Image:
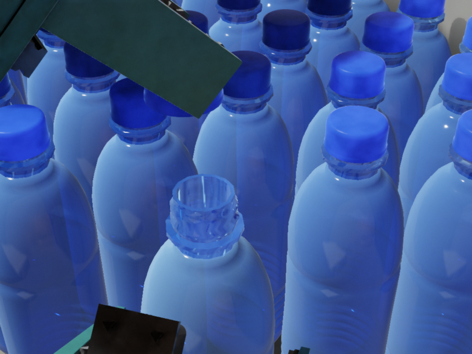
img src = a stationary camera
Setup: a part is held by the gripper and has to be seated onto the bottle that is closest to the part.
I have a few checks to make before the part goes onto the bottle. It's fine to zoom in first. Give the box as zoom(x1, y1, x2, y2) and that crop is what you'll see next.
zoom(80, 20, 280, 220)
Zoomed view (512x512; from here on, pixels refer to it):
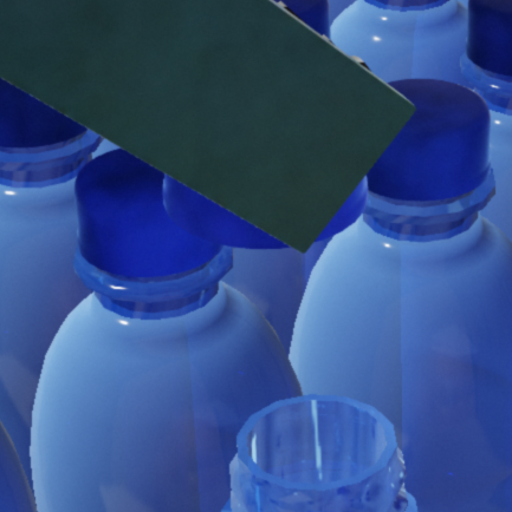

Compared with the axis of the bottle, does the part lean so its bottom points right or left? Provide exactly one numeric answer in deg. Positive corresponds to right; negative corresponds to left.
-1

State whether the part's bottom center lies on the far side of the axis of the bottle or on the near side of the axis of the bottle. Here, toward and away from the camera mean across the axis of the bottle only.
Far side

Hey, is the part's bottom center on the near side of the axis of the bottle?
No
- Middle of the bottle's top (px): (317, 440)
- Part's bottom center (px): (265, 196)
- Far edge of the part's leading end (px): (264, 147)
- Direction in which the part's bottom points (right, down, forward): [-0.02, 0.81, 0.59]
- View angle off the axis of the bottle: 53°
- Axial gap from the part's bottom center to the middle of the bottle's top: 36.4 mm
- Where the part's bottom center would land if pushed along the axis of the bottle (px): (276, 402)
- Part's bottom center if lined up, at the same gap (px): (309, 230)
